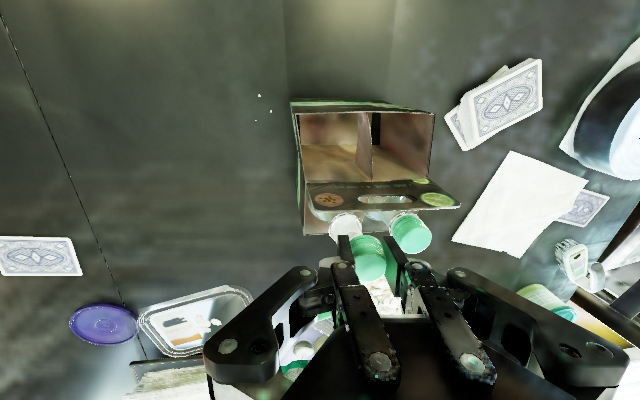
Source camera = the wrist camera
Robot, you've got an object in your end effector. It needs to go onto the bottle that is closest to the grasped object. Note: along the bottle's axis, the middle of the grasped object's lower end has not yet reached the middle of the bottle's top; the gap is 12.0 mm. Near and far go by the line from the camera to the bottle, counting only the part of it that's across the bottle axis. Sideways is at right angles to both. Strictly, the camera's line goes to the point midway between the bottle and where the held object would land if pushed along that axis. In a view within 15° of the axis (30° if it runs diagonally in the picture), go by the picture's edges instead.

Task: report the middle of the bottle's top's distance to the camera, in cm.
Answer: 18.9 cm
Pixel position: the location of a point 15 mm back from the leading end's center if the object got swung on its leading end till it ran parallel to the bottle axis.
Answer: (370, 264)
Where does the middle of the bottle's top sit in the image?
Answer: (351, 241)
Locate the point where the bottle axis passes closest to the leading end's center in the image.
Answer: (355, 252)
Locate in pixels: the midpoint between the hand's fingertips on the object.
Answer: (363, 248)
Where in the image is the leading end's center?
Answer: (363, 249)
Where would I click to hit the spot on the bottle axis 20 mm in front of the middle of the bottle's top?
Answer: (359, 260)
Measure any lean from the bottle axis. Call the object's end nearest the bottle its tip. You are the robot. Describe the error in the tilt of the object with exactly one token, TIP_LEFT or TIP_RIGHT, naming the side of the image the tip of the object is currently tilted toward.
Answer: TIP_RIGHT
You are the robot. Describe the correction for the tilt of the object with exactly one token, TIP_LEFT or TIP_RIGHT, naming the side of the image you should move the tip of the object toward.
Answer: TIP_LEFT
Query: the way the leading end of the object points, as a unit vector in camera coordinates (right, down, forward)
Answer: [0.01, -0.49, 0.87]
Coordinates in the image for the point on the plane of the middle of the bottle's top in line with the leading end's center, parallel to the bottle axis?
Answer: (358, 238)
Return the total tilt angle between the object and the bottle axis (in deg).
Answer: 10°
